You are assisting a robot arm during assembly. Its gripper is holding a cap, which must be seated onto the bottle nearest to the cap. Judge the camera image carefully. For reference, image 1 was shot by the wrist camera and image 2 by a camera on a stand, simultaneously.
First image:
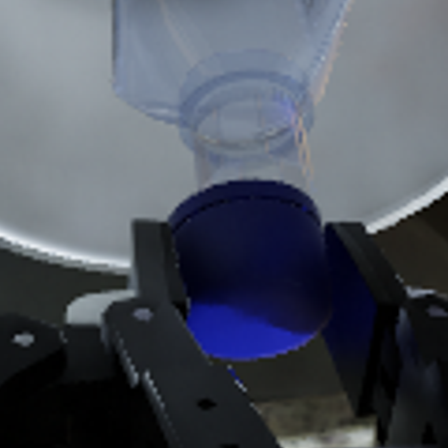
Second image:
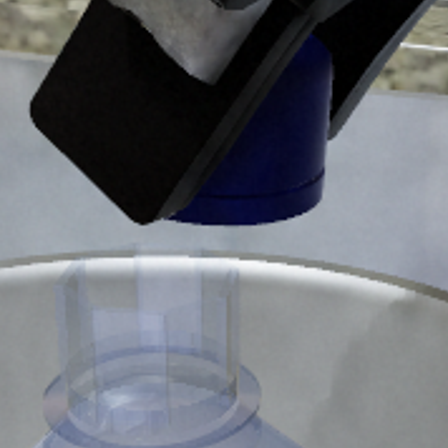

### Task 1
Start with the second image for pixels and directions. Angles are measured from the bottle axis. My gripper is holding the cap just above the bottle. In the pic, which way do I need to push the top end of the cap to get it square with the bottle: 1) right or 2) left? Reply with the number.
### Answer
2

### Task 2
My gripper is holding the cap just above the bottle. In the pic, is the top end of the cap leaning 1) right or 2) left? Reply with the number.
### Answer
1

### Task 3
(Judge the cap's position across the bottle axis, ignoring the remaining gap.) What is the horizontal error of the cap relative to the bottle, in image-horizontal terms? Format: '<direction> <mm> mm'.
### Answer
right 9.1 mm
